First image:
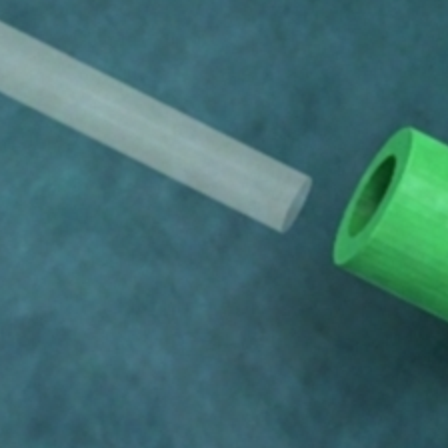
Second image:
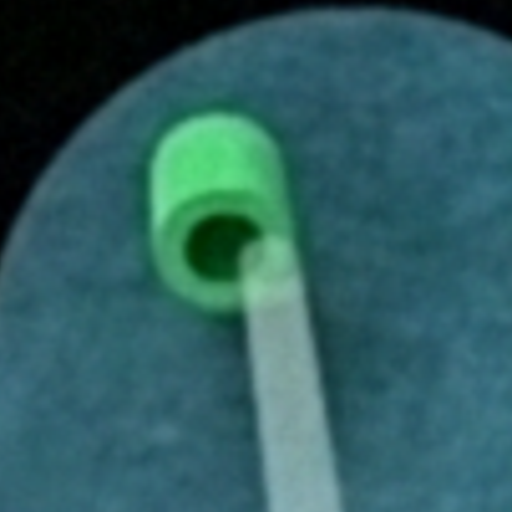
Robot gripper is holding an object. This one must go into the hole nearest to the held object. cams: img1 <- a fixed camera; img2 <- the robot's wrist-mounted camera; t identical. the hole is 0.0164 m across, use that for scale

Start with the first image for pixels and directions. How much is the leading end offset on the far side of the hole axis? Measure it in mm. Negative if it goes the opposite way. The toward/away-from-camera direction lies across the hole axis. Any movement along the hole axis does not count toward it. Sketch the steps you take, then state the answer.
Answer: The first image: leading end at (296, 205), hole at (371, 196)
The second image: leading end at (269, 261), hole at (224, 248)
Let g be the gap along the axis, d the offset away from the first image's camera, and s the offset downward in the first image
s ≈ 7.4 mm
In the first image it looks 10.6 mm out along the axis: 0.97 g + 0.23 d = 10.6
In the second image it looks 3.3 mm out along the axis: 0.54 g + 0.83 d + 0.14 s = 3.3
Solving: g = 12.2 mm, d = -5.2 mm
Answer: -5.2
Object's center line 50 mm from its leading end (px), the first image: (40, 76)
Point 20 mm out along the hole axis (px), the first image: (271, 145)
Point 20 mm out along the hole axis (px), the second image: (230, 306)
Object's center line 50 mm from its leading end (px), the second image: (294, 432)
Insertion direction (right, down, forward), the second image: [-0.14, -0.70, 0.70]
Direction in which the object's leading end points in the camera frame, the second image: [-0.14, -0.71, 0.69]
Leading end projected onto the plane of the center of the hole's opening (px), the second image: (264, 227)
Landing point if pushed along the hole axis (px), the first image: (358, 236)

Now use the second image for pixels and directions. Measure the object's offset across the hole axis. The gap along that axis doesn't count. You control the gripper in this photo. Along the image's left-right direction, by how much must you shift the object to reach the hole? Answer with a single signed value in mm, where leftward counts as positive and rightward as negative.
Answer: +8.2 mm

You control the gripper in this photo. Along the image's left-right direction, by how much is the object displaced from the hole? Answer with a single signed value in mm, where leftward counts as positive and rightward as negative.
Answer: -8.2 mm
